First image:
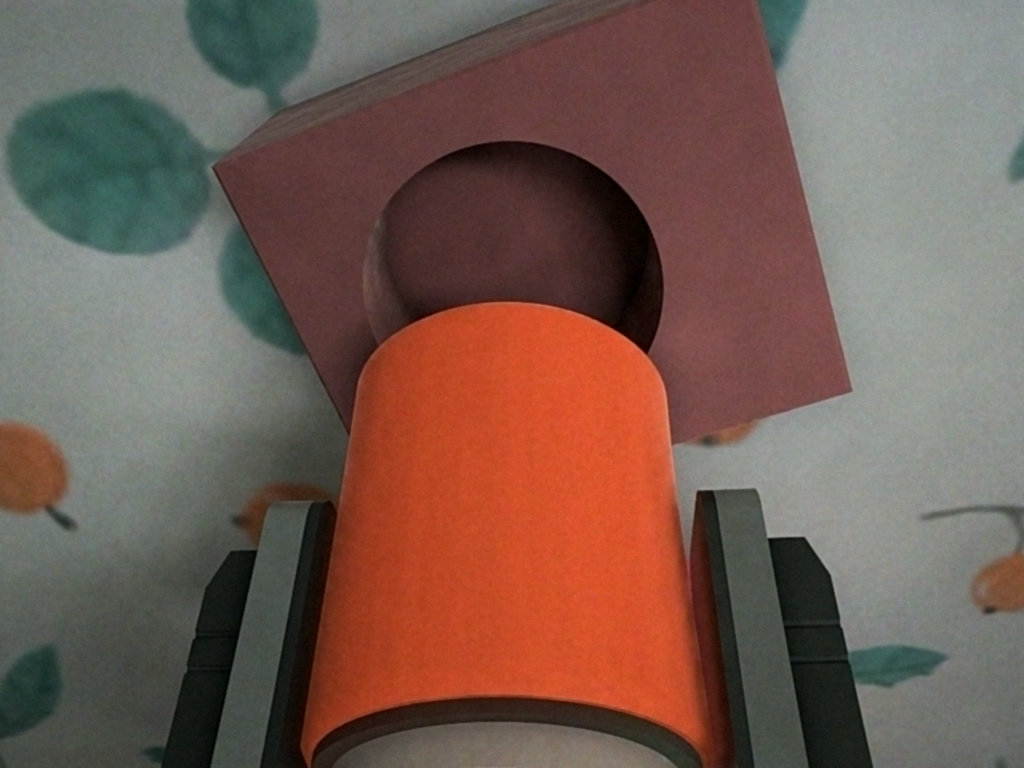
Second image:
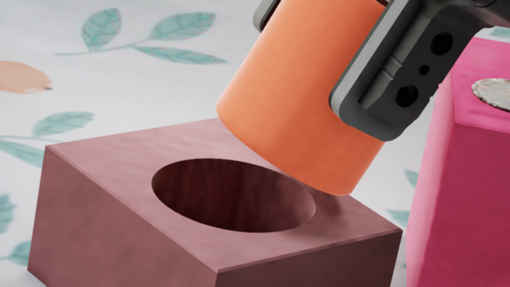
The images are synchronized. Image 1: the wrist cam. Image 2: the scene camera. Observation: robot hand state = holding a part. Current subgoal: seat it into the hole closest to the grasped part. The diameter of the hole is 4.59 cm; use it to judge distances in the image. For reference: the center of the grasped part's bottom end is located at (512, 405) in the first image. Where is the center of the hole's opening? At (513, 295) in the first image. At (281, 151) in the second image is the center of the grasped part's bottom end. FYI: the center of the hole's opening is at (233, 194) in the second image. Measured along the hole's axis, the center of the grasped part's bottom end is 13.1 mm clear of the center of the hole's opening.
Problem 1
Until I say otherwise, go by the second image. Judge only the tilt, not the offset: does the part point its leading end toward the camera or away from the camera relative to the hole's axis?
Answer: Toward
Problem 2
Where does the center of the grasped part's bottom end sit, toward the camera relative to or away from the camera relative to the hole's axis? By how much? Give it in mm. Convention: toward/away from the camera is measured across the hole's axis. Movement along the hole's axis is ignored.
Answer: 5 mm away
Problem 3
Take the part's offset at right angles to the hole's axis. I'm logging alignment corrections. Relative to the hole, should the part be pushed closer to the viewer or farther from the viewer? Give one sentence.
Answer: It should be pushed closer to the viewer.
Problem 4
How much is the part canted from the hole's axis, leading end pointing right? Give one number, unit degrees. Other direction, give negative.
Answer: -21.9
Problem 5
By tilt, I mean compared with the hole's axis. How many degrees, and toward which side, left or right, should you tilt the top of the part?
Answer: 21.9 degrees, left
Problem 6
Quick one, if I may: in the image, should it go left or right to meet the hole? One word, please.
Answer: left
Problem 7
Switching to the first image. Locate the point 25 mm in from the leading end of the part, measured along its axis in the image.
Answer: (508, 562)
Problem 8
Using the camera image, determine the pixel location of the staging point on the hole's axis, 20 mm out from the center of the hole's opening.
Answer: (509, 351)
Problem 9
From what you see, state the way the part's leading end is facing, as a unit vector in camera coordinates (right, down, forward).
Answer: [0.02, -0.78, 0.63]
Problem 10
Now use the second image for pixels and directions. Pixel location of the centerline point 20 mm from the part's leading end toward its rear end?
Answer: (321, 91)
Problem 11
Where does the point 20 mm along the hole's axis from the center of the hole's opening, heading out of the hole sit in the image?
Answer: (246, 127)
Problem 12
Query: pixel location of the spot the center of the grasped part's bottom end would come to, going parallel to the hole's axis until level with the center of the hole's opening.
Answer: (273, 194)
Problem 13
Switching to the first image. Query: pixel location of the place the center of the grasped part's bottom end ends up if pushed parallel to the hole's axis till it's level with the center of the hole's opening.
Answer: (514, 366)
